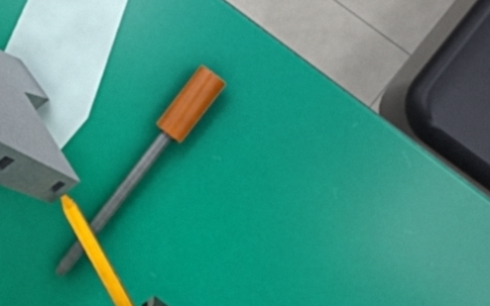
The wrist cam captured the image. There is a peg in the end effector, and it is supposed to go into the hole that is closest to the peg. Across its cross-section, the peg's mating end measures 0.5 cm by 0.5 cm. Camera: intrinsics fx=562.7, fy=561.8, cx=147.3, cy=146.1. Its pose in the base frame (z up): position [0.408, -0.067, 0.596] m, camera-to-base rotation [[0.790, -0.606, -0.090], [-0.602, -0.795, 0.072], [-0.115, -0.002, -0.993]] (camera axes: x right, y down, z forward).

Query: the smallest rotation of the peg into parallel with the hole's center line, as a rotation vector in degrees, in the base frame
[-5, 1, 3]
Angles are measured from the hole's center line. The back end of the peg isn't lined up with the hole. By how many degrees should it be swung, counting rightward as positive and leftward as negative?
+2°
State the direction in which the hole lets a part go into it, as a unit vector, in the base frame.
[0.00, 0.95, -0.33]
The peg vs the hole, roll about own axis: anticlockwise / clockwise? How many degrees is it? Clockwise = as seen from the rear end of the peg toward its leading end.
Unclear from this view: somewhere between 26° clockwise and 9° anticlockwise. A closer look or another angle would help.
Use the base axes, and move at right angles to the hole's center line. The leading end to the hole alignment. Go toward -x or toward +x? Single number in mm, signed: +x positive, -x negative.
-0.5
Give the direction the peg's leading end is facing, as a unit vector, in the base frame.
[0.06, 0.97, -0.24]
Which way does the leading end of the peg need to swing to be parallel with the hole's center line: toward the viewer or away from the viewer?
Away
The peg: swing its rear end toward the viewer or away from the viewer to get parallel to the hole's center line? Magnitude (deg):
6° toward
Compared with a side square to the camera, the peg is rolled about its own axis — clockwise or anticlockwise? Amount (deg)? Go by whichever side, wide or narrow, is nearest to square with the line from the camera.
Hard to tell from this view: probably between 18° clockwise and 17° anticlockwise. I'd look again from closer, or from another side.
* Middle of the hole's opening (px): (56, 187)
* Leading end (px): (63, 196)
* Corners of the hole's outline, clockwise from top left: (47, 190), (59, 180), (66, 183), (54, 193)
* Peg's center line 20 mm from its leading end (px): (89, 242)
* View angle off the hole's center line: 65°
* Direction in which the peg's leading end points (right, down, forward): [-0.51, -0.80, 0.31]
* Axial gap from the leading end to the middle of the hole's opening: 4.7 mm
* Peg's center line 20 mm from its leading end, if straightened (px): (90, 240)
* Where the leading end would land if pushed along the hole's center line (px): (57, 186)
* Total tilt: 6°
